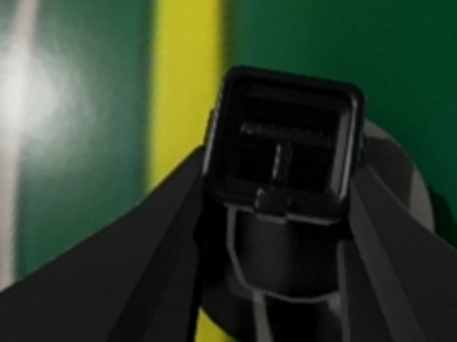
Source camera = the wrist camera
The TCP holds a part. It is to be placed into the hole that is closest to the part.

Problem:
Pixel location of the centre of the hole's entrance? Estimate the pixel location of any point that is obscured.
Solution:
[304, 228]
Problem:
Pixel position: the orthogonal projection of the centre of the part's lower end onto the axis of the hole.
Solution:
[304, 228]
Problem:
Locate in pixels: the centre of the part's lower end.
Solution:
[285, 163]
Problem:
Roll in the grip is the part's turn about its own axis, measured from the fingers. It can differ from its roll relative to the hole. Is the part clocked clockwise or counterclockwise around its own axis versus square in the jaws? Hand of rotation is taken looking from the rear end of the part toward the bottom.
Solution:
Clockwise
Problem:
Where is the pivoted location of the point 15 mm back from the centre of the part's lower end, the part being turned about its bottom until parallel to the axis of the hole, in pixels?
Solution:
[286, 149]
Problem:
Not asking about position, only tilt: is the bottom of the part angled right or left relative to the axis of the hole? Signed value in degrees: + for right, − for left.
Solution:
1
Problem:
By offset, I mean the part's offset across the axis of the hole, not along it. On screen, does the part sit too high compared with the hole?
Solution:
Yes
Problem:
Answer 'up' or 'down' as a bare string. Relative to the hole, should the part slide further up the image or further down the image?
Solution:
down
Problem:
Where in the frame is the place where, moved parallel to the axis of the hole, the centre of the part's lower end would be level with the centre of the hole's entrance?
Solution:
[285, 163]
